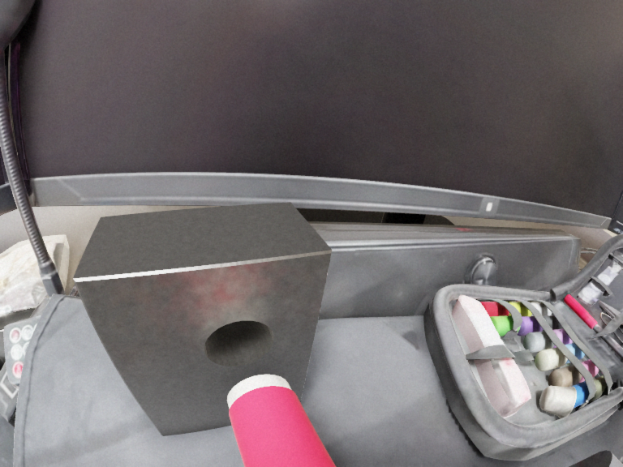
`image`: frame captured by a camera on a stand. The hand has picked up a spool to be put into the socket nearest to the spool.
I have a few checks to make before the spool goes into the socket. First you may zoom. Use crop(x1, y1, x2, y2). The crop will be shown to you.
crop(100, 257, 310, 467)
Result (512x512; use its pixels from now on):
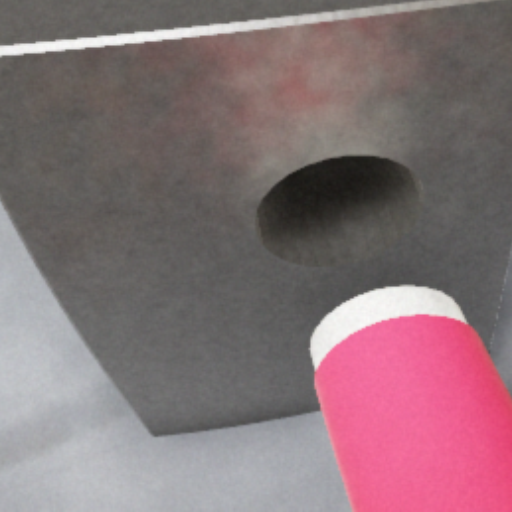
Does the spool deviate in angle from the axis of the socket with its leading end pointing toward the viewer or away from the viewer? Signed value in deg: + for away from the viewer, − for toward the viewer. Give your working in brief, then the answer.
If it were straight, the spool would be seen about 63° from end-on
It's seen about 53° from end-on
Its tail end leans 63 - 53 = 10° toward the viewer, so its leading end points away from the viewer
So: +10
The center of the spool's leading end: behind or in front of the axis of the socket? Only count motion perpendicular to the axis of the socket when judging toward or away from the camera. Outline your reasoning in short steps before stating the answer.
Leading end at (386, 335), socket at (341, 215)
Gap along the axis ≈ 16.0 mm
Pushed straight in, it lands at (349, 225)
Its miss has a component of 11.1 px away from the viewer
Scale that way ≈ 4.99 px/mm
Offset = 11.1 / 4.99 = 2.2 mm
So: Behind
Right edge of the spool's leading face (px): (460, 311)
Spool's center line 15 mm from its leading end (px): (432, 448)
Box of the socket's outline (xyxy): [254, 155, 424, 266]
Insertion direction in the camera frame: [-0.40, -0.48, 0.78]
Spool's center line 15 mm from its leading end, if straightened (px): (434, 457)
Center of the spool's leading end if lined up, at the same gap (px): (378, 327)
